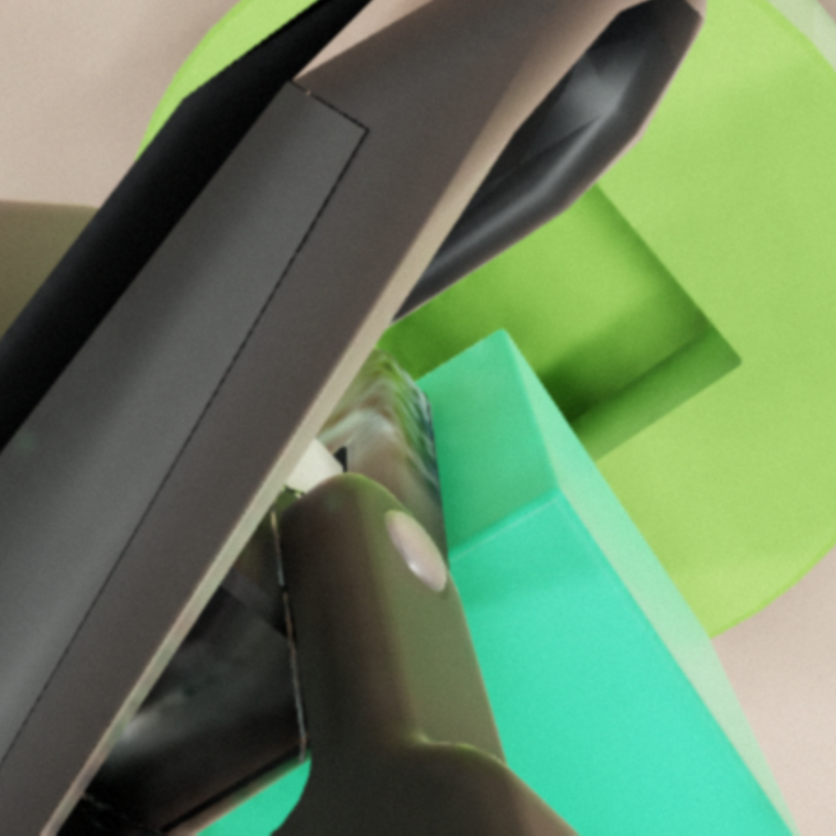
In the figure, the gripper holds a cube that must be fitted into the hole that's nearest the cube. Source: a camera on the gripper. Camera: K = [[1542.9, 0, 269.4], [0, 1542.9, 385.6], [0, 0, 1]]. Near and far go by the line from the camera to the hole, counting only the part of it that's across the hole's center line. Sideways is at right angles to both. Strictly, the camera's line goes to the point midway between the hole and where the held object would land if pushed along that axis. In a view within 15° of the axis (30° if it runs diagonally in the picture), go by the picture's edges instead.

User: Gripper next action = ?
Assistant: Swing the cube's tail end 14° to the left and 9° further from the camera, pivoting on its leading end. Turn it 8° anticlockwise, as seen from its tail end. Move the cube 7.6 mm to the left and 13.2 mm nearer to the camera. Then push it straight in.
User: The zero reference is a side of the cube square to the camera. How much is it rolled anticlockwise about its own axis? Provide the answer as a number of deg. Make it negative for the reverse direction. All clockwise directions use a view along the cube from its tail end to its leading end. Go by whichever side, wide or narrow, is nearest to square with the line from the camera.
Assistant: 26
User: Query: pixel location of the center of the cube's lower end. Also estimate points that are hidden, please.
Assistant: x=438, y=584
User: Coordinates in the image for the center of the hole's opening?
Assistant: x=485, y=326
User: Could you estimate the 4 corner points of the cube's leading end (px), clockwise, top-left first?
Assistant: x=166, y=533, x=502, y=324, x=708, y=635, x=381, y=815
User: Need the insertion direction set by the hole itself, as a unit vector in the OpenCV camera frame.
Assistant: [0.32, -0.35, 0.88]
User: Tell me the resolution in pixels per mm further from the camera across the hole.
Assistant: 9.1
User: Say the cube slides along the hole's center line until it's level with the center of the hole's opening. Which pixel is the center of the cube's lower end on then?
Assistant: x=496, y=463
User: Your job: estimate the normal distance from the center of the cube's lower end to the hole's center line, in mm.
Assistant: 15.2
